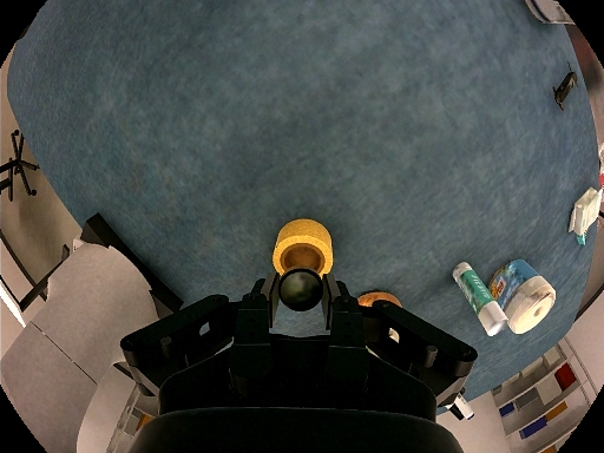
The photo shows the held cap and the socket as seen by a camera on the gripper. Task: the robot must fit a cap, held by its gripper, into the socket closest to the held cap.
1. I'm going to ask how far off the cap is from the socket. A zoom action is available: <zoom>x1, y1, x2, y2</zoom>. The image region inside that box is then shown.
<zoom>230, 180, 360, 310</zoom>
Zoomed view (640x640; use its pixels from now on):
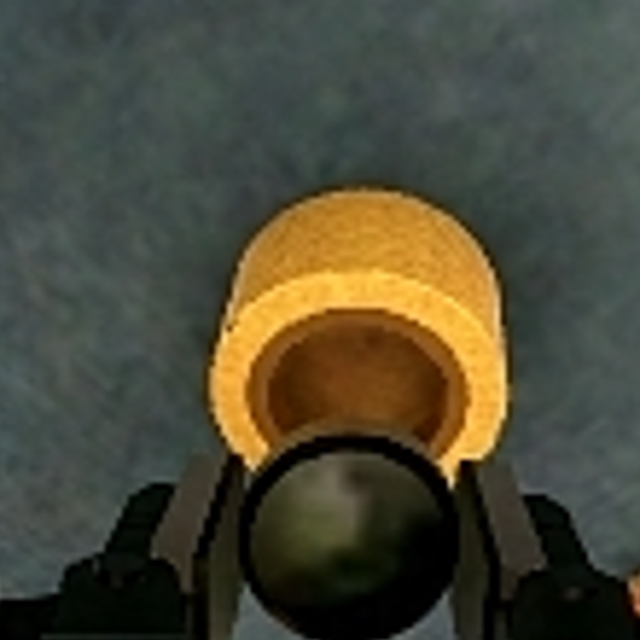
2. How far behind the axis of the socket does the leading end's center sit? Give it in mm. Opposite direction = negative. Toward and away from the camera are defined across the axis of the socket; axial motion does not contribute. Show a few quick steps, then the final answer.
Leading end at (348, 515), socket at (357, 400)
Gap along the axis ≈ 40.3 mm
Pushed straight in, it lands at (363, 358)
Its miss has a component of 42.7 px toward the viewer
Scale that way ≈ 4.69 px/mm
Offset = 42.7 / 4.69 = 9.1 mm
=> -9.1
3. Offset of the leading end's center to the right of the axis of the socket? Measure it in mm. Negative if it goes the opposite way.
0.3
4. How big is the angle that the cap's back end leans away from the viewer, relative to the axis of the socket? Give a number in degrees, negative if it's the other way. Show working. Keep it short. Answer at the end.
Leading end at (348, 515)
10 mm back along its center line: (347, 535)
If it were straight, that would be at (344, 564)
The difference has a component of 23.9 px toward the viewer
At about 5.27 px/mm, that's 23.9 / 5.27 = 4.5 mm
Its back end leans asin(4.5 / 10) = 27° that way, so its leading end points away from the viewer
=> -27
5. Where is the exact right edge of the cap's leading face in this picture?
(454, 524)
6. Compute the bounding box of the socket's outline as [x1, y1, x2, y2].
[267, 325, 447, 470]
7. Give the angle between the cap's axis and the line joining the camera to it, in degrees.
15 degrees
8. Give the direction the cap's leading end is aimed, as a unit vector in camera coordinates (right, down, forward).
[0.02, -0.01, 1.00]
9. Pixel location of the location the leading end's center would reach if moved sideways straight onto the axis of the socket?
(342, 560)
